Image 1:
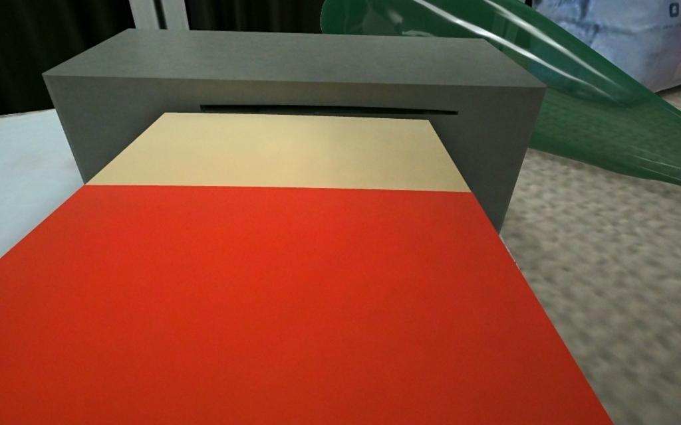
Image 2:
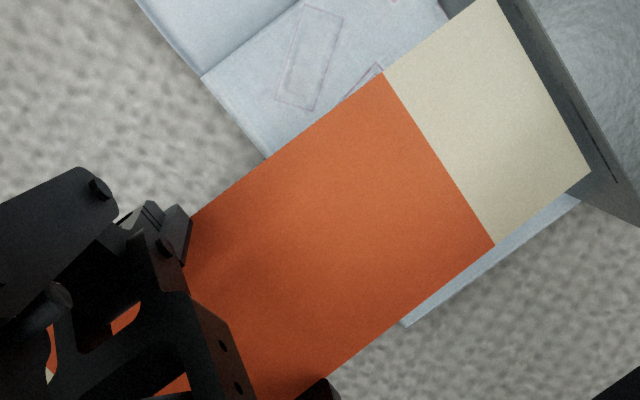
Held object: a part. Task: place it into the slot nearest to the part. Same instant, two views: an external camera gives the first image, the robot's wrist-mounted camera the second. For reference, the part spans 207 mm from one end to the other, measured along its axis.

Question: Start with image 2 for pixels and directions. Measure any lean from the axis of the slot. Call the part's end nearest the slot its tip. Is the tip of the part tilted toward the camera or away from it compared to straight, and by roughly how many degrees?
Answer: Away from the camera, 4°

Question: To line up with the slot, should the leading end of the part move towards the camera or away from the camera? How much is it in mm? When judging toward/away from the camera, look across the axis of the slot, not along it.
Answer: away, 3.0 mm

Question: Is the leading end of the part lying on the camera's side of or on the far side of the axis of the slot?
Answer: camera's side

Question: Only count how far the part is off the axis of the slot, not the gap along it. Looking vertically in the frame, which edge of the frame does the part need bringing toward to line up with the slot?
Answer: The bottom edge
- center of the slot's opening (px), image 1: (330, 109)
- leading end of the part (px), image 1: (297, 116)
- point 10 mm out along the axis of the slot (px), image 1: (330, 124)
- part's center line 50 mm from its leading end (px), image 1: (271, 219)
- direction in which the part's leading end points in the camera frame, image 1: [-0.01, -0.52, 0.86]
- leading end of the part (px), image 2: (543, 85)
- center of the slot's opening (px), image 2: (569, 98)
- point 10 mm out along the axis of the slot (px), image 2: (543, 118)
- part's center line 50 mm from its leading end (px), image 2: (415, 184)
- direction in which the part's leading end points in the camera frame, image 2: [0.79, -0.61, 0.02]
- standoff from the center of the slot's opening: 4.7 mm
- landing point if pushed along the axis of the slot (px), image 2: (556, 76)
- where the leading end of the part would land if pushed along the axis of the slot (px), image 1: (298, 109)

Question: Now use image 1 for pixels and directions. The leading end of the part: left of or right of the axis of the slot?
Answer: left

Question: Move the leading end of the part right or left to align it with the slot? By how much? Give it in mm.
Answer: right, 8.5 mm
